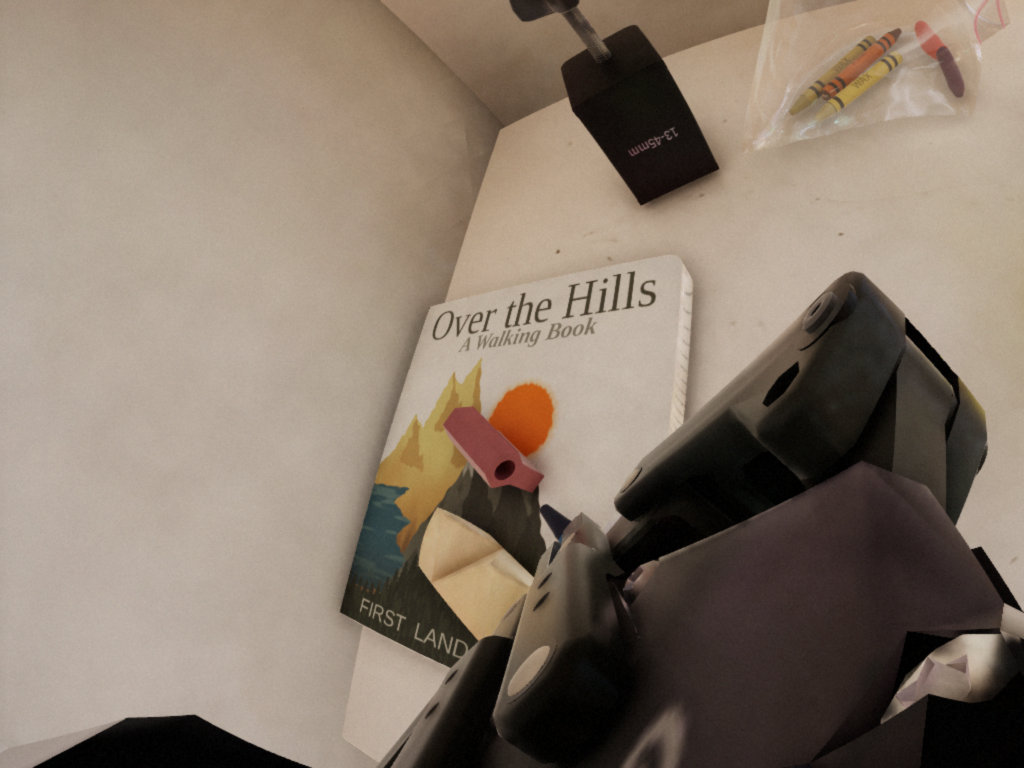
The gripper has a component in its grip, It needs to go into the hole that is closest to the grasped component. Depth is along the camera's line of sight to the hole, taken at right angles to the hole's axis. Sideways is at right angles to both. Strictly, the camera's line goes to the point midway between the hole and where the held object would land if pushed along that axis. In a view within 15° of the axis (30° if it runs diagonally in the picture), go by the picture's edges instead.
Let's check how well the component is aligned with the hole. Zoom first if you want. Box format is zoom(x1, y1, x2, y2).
zoom(440, 380, 600, 540)
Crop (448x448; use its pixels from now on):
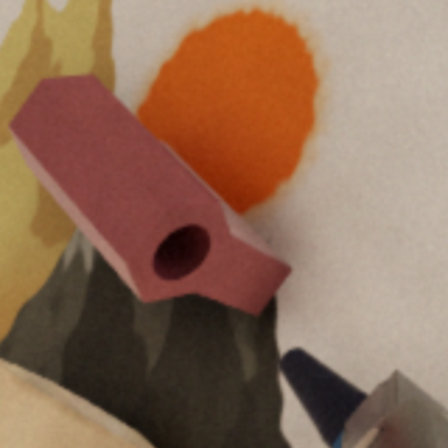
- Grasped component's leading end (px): (288, 357)
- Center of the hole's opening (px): (182, 253)
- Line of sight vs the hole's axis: 49.4°
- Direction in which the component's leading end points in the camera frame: [-0.56, -0.49, 0.67]
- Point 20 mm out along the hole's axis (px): (268, 345)

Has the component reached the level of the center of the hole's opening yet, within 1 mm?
No
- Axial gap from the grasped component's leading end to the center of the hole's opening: 0.029 m
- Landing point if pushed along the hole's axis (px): (158, 218)
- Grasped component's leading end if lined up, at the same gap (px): (310, 389)

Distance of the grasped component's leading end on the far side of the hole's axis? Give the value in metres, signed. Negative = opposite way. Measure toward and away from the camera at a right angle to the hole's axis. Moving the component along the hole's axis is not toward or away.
-0.008
